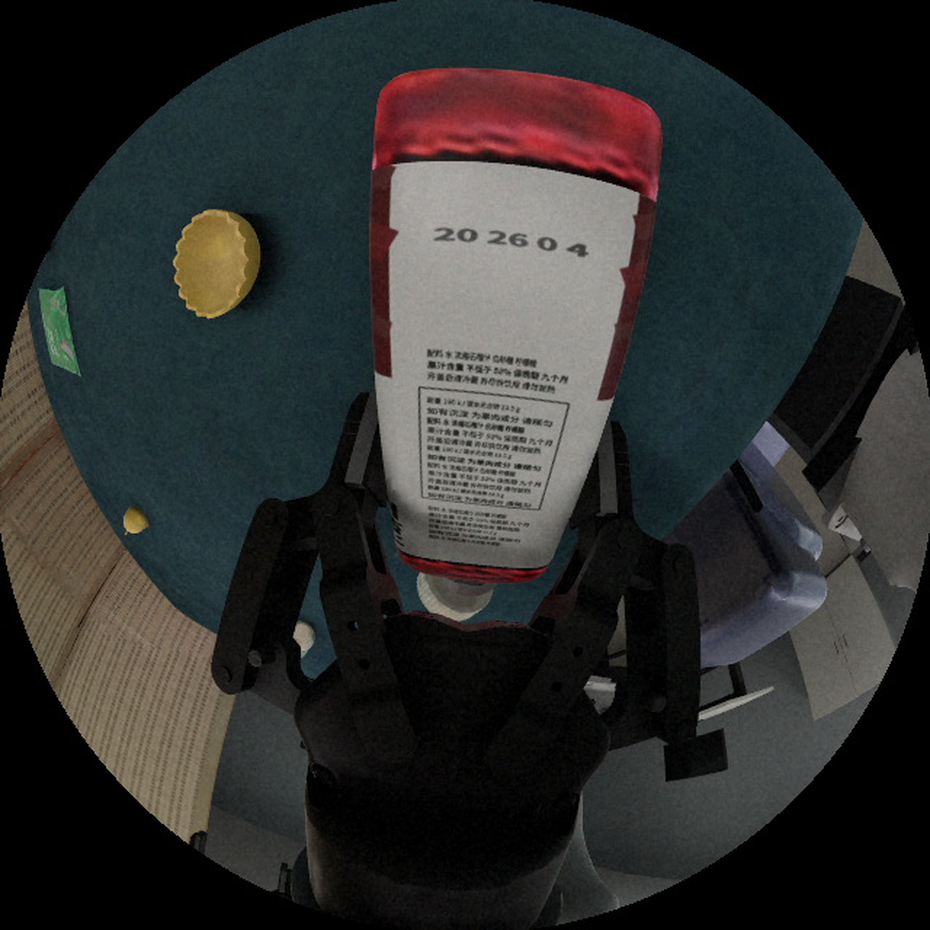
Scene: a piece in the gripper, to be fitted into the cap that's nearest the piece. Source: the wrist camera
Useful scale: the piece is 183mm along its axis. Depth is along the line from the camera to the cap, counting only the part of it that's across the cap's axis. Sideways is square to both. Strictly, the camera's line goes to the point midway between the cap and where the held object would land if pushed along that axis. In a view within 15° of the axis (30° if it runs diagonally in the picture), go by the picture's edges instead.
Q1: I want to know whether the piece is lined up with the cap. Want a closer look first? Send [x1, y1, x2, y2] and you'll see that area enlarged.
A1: [370, 370, 730, 730]
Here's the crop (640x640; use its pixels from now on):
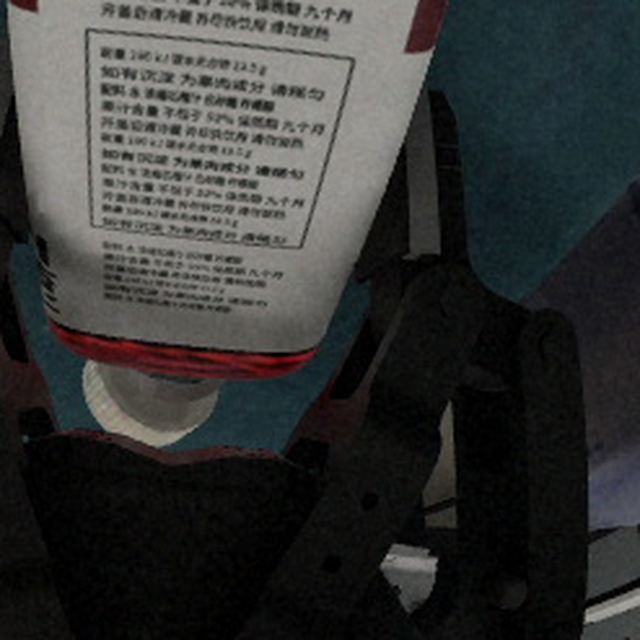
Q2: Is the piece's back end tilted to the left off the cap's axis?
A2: yes
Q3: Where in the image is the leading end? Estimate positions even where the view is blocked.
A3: (176, 353)
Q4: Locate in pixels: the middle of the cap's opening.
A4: (161, 370)
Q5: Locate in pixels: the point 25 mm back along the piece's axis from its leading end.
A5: (183, 300)
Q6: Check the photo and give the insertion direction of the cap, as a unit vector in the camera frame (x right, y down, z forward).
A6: [-0.44, 0.68, 0.59]
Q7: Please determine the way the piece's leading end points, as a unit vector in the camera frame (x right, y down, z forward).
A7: [-0.06, 0.78, 0.63]
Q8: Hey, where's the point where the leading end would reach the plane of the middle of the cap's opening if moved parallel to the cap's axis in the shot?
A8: (160, 368)
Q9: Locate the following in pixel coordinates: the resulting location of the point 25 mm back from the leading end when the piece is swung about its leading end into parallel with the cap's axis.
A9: (220, 308)
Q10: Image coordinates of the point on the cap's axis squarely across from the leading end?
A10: (176, 355)
